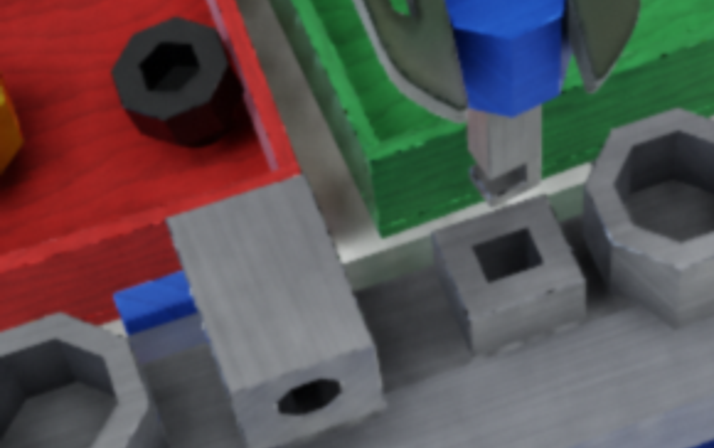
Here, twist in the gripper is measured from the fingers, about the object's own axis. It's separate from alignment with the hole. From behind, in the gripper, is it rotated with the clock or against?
against
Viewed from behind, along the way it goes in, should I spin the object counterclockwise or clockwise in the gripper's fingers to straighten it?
clockwise
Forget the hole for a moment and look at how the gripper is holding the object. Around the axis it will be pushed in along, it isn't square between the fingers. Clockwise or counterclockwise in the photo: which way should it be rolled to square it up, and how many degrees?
clockwise, 15 degrees
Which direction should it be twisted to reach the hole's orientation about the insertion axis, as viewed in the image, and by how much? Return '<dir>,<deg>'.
clockwise,9
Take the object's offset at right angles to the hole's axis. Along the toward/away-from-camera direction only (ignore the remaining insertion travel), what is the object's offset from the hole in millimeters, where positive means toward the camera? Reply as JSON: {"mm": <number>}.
{"mm": 0.7}
